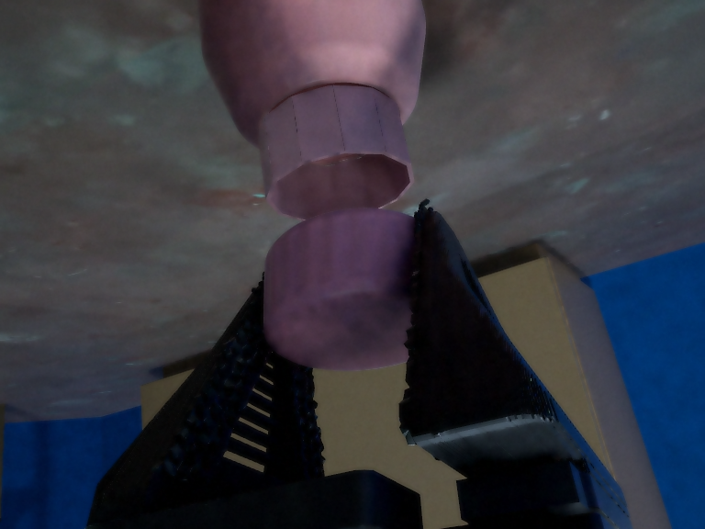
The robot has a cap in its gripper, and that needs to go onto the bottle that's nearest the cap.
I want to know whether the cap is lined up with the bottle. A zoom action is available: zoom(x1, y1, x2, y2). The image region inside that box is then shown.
zoom(240, 50, 600, 410)
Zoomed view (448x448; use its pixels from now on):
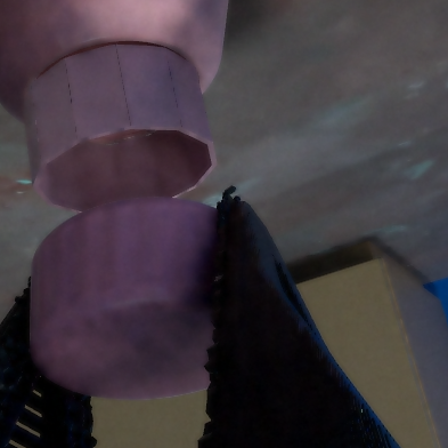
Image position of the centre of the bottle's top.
x=126, y=175
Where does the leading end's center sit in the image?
x=143, y=261
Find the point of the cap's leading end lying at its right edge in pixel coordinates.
x=251, y=248
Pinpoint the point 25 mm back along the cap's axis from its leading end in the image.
x=152, y=356
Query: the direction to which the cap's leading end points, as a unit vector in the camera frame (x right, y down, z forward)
[-0.07, -0.84, 0.54]
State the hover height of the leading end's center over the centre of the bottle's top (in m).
0.0243 m
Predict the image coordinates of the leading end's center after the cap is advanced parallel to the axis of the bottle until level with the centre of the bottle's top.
x=127, y=171
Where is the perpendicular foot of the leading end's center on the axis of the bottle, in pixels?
x=142, y=264
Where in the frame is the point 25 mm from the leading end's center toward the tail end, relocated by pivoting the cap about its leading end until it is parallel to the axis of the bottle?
x=161, y=363
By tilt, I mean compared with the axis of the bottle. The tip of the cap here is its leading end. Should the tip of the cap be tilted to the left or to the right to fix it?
The tip should be tilted to the left.
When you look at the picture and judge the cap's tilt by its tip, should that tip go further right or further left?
The tip should go further left.
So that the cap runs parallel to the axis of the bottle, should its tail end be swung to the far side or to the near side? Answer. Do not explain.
Far side
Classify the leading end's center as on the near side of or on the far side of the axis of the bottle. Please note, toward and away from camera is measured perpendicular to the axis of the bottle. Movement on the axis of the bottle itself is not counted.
Near side
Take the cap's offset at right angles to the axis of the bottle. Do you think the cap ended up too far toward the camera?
Yes
